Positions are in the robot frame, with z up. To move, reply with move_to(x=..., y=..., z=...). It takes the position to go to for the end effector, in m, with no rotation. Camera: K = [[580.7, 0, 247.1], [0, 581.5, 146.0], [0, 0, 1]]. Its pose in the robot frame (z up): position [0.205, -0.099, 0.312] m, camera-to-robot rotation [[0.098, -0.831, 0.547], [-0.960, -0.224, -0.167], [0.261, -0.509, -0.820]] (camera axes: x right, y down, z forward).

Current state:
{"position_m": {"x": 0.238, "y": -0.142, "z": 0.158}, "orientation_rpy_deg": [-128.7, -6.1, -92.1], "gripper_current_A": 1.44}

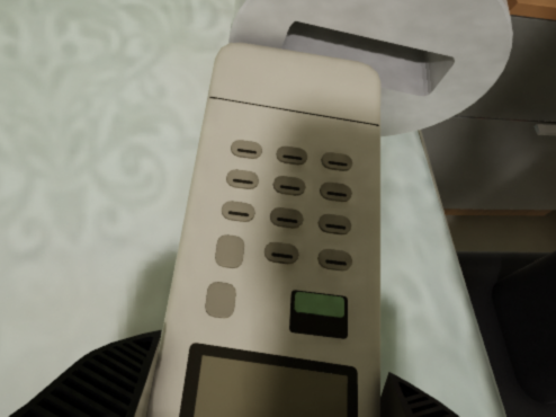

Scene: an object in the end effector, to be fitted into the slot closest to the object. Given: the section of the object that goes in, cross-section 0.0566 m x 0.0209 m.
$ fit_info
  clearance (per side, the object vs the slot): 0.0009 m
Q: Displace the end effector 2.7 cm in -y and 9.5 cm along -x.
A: move_to(x=0.143, y=-0.169, z=0.158)
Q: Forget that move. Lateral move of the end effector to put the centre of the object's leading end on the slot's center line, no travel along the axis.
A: move_to(x=0.238, y=-0.164, z=0.168)
